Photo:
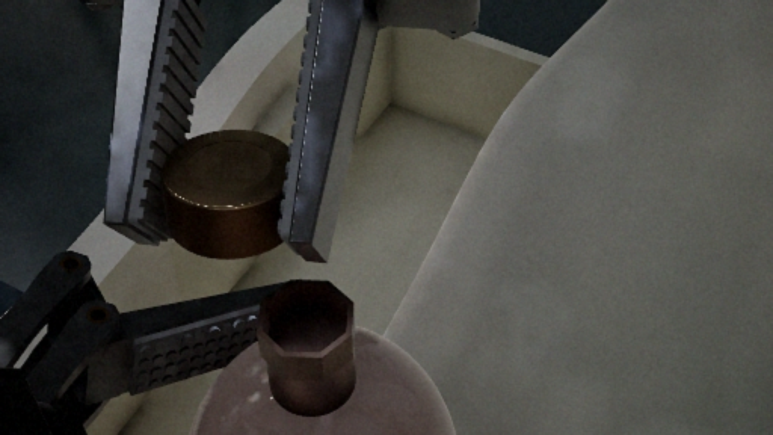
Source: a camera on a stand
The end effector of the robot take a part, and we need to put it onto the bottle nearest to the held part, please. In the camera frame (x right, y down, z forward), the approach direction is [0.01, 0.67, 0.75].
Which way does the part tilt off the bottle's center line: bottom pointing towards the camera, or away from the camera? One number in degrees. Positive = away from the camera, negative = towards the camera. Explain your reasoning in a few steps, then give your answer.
If it were straight, the part would be seen about 42° from end-on
It's seen about 52° from end-on
Its top leans 52 - 42 = 10° away from the camera, so its bottom points towards the camera
Answer: -10
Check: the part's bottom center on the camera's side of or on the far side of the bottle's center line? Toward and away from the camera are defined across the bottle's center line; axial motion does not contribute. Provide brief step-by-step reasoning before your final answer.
Bottom at x=234, y=218, bottle at x=305, y=317
Gap along the axis ≈ 25.4 mm
Pushed straight on, it lands at x=246, y=288
Its miss has a component of 37.2 px away from the camera
Scale that way ≈ 3.35 px/mm
Offset = 37.2 / 3.35 = 11.1 mm
Answer: Far side
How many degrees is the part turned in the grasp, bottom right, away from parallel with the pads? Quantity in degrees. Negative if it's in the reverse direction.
0
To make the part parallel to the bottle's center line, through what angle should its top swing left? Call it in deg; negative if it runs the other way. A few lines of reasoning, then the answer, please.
Bottom at x=234, y=218
10 mm back along its center line: x=230, y=182
If it were straight, that would be at x=228, y=187
The difference has a component of 2.6 px right
At about 4.7 px/mm, that's 2.6 / 4.7 = 0.6 mm
Its top leans asin(0.6 / 10) = 3° that way, so its bottom points left
Answer: 3
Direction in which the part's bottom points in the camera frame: [-0.02, 0.78, 0.62]
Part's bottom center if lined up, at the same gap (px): x=297, y=247
